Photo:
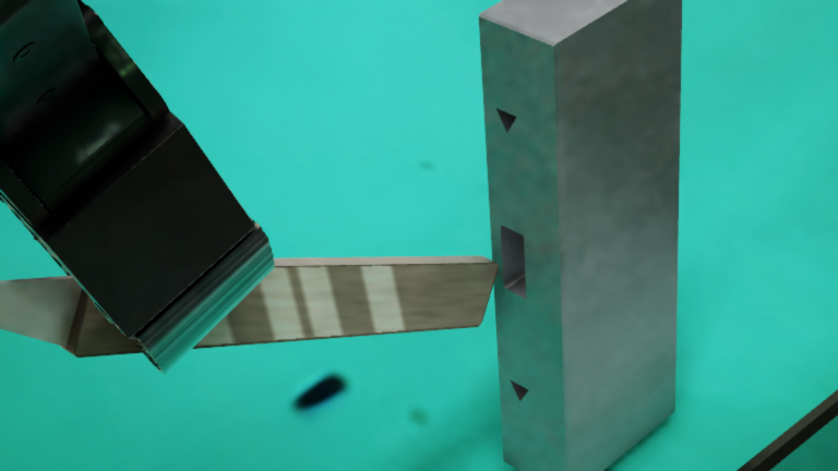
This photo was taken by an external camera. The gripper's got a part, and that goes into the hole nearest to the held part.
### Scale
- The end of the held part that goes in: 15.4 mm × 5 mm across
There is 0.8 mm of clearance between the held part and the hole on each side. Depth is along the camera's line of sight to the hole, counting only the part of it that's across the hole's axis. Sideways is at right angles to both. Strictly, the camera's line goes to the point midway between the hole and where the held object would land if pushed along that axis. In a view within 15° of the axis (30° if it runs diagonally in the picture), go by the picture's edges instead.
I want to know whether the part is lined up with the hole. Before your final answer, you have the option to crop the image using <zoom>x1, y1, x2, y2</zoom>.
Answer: <zoom>240, 101, 610, 471</zoom>
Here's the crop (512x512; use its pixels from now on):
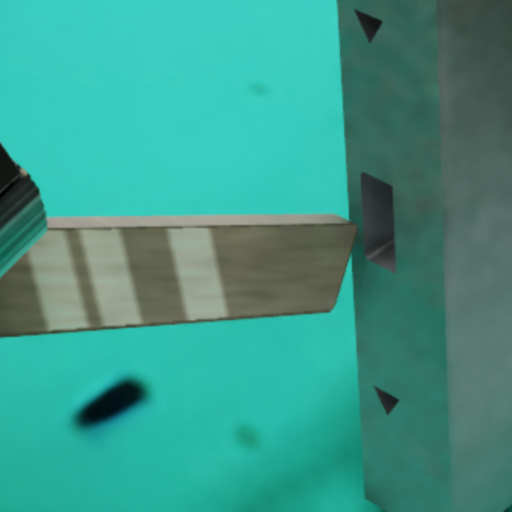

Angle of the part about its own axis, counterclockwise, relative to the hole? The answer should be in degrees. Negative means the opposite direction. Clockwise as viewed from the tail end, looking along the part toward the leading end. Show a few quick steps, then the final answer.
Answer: Across its leading end, its midline runs from x=323, y=306 to x=348, y=217
Matched to the hole, that would run from x=322, y=305 to x=349, y=218
So it's rolled about 2° counterclockwise
So: 2

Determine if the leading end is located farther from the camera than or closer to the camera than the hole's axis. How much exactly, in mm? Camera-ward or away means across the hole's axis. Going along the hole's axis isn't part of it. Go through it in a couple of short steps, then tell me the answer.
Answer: Leading end at x=335, y=261, hole at x=378, y=222
Gap along the axis ≈ 5.3 mm
Pushed straight in, it lands at x=358, y=246
Its miss has a component of 29.7 px farther from the camera
Scale that way ≈ 3.69 px/mm
Offset = 29.7 / 3.69 = 8.0 mm
So: farther, 8.0 mm

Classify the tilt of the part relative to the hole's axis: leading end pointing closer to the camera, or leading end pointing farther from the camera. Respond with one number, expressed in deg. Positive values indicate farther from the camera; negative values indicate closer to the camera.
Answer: 20

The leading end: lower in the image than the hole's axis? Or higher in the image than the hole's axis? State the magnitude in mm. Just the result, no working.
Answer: lower, 1.3 mm

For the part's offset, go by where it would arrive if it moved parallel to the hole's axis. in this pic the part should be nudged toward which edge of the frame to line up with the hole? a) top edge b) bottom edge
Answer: a

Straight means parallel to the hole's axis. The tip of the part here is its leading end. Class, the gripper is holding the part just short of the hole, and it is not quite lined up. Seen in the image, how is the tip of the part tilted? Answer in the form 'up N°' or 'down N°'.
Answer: down 20°

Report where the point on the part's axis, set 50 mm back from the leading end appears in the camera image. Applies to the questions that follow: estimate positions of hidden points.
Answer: x=111, y=271

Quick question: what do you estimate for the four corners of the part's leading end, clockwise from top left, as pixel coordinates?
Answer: x=336, y=212, x=359, y=223, x=335, y=311, x=312, y=300

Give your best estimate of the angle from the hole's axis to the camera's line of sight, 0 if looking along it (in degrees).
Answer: 54 degrees

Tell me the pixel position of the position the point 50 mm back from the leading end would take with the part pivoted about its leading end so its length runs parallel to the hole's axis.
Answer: x=105, y=423
